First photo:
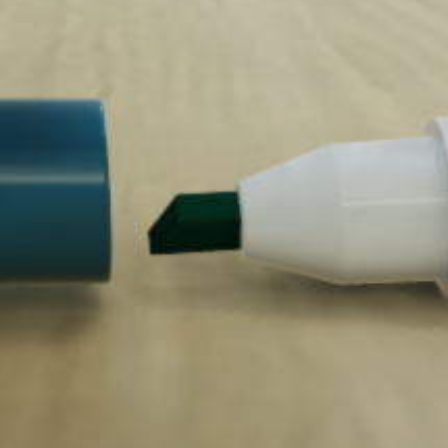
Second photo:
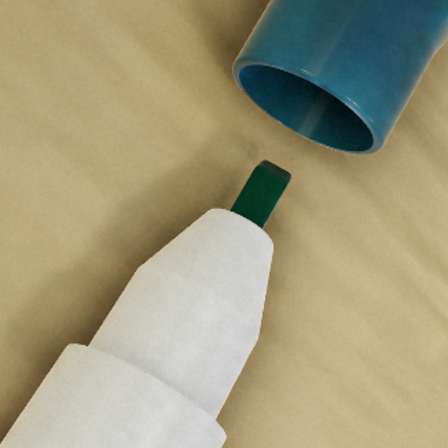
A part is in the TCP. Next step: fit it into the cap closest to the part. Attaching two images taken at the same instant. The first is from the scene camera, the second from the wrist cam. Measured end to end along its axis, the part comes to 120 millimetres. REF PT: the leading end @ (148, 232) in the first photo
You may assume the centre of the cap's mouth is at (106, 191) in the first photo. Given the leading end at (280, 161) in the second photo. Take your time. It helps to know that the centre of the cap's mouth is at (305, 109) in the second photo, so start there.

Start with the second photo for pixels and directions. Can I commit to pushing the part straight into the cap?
No. Tilt the part's rear end 4° farther from the camera, pivoting on its leading end. Shift the part 5.6 mm closer to the camera. Then guide it straight in.
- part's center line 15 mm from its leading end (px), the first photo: (327, 221)
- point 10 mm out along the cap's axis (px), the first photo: (233, 190)
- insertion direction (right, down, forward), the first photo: [-0.94, 0.05, -0.32]
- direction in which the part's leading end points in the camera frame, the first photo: [-0.96, 0.08, -0.26]
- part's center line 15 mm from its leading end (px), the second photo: (198, 302)
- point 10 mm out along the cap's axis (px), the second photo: (249, 207)
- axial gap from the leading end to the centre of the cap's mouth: 3.4 mm
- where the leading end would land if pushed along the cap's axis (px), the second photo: (299, 129)
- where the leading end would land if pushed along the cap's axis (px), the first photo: (105, 233)

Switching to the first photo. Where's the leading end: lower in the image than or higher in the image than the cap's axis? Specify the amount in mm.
3.4 mm lower

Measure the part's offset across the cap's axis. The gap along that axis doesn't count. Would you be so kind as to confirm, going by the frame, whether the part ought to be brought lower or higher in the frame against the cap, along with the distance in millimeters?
Higher, 3.4 mm
